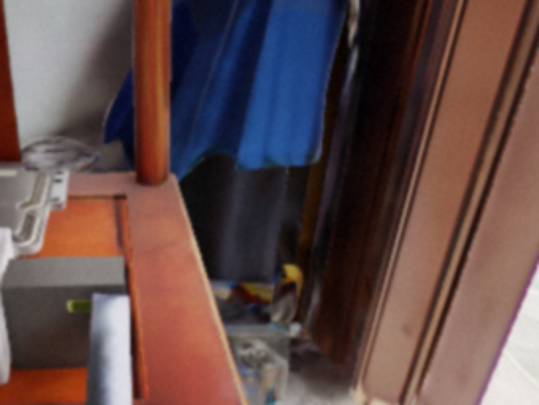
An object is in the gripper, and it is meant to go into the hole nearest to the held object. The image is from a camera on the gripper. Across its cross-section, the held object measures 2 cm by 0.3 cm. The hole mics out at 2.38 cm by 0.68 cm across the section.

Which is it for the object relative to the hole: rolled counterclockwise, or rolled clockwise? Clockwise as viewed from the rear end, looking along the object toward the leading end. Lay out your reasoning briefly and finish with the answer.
Across its leading end, its midline runs from (92, 295) to (128, 298)
Matched to the hole, that would run from (92, 297) to (129, 296)
So it's rolled about 6° clockwise
=> Clockwise
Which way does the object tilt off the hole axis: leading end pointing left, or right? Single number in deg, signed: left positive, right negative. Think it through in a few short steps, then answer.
Leading end at (110, 297)
50 mm back along its center line: (109, 354)
If it were straight, that would be at (109, 351)
The difference has a component of 0.2 px right
At about 2.1 px/mm, that's 0.2 / 2.1 = 0.1 mm
Its rear end leans asin(0.1 / 50) = 0° that way
=> 0
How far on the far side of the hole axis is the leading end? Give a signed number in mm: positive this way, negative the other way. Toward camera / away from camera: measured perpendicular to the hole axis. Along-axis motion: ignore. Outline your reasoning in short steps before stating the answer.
Leading end at (110, 297), hole at (91, 306)
Gap along the axis ≈ 3.3 mm
Pushed straight in, it lands at (110, 294)
Its miss has a component of 12.9 px closer to the camera
Scale that way ≈ 1.55 px/mm
Offset = 12.9 / 1.55 = 8.3 mm
=> -8.3
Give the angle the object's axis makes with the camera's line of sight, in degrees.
33°
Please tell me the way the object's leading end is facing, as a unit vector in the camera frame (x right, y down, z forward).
[-0.06, -0.59, 0.81]
